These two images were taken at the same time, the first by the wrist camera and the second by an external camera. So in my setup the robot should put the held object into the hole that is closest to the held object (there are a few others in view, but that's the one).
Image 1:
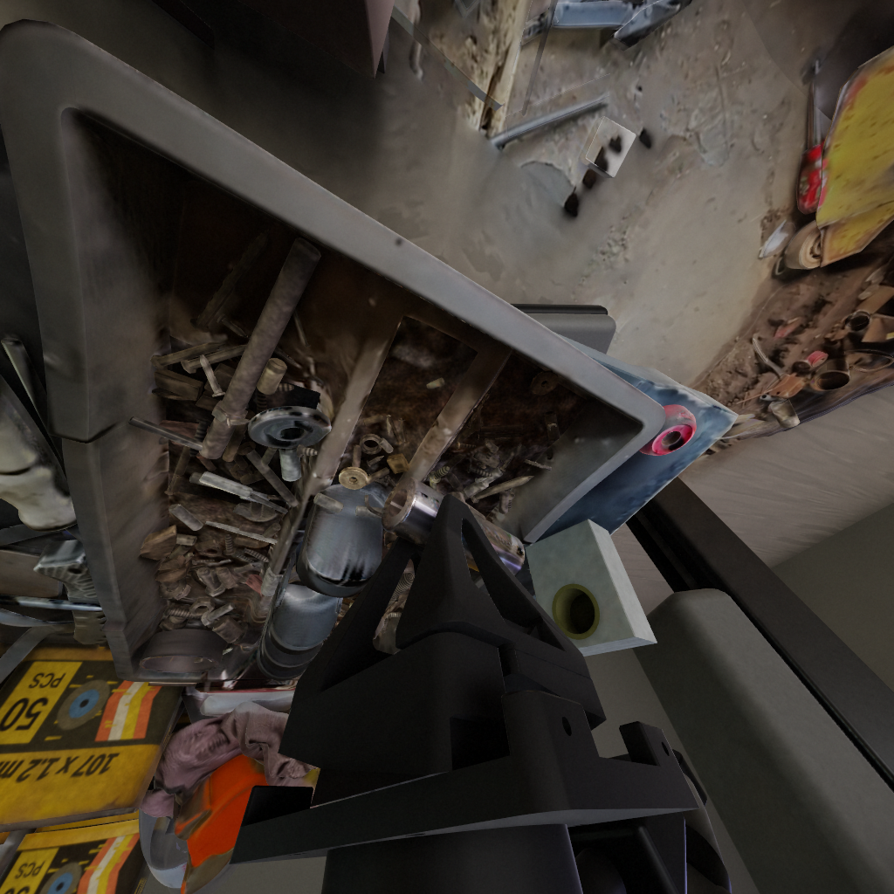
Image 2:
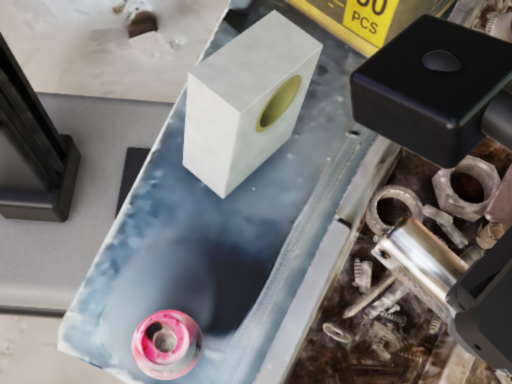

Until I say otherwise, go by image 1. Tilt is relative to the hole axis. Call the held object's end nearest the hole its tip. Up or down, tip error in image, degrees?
Down 3°

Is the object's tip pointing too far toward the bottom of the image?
Yes

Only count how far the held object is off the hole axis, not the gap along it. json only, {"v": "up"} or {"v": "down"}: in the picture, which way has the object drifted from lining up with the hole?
{"v": "up"}

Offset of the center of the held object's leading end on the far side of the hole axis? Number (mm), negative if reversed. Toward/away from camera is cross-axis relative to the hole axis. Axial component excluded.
-2

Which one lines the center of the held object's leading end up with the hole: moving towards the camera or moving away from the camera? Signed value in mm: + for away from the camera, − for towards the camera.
2

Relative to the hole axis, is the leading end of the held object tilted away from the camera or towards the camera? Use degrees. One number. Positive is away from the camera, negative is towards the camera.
1
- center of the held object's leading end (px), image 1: (506, 557)
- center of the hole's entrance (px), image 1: (574, 610)
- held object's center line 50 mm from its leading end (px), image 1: (446, 528)
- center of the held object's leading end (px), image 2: (388, 231)
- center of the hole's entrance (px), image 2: (278, 104)
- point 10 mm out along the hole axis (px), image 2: (293, 115)
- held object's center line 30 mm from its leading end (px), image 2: (436, 273)
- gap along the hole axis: 84 mm
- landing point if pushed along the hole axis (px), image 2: (261, 130)
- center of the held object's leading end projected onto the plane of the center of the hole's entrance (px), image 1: (580, 586)
